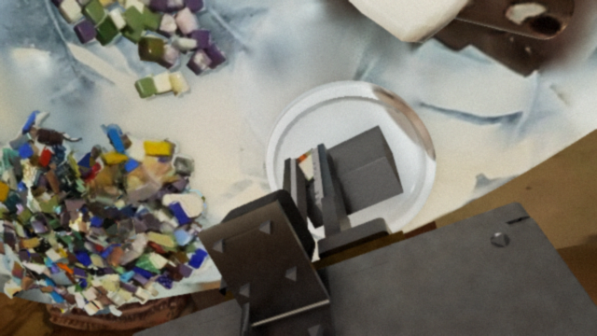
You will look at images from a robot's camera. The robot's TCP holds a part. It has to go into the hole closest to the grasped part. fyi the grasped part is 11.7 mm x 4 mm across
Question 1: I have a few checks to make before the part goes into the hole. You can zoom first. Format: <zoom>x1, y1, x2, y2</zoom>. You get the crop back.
<zoom>260, 120, 360, 220</zoom>
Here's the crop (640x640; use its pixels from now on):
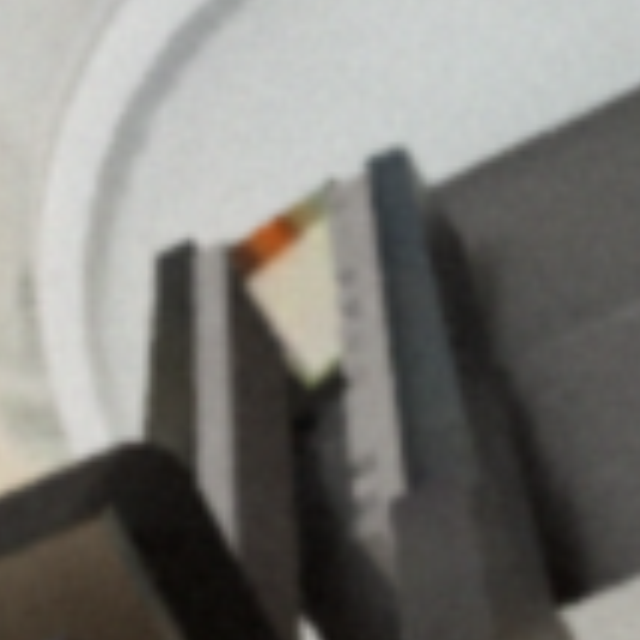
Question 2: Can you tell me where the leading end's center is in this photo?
(355, 342)
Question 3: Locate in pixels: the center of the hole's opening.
(350, 403)
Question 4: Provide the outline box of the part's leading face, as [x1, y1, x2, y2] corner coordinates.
[292, 297, 418, 388]
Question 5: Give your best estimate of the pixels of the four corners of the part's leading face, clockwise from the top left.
(292, 369), (401, 297), (418, 315), (308, 388)
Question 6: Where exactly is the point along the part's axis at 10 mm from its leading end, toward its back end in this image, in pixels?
(307, 259)
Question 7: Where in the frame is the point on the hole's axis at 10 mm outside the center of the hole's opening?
(296, 309)
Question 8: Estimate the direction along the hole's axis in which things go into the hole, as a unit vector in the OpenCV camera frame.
[0.48, 0.84, 0.25]
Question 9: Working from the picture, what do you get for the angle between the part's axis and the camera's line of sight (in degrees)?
57
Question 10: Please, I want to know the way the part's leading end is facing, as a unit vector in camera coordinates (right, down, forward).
[0.44, 0.73, 0.52]
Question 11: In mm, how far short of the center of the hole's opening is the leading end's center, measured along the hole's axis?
4.0 mm
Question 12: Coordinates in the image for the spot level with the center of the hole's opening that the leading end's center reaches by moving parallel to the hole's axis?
(376, 379)
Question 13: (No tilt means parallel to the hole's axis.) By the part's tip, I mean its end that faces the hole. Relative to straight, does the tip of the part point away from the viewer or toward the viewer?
away
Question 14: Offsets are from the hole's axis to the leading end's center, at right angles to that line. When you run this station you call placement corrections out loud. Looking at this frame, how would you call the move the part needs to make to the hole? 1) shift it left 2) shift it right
1
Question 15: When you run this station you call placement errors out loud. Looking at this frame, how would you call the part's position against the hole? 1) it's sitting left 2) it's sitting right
2
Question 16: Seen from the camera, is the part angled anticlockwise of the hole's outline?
Yes
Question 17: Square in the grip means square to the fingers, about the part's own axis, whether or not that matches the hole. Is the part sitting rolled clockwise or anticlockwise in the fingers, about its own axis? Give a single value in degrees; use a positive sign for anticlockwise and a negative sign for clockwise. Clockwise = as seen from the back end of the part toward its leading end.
22
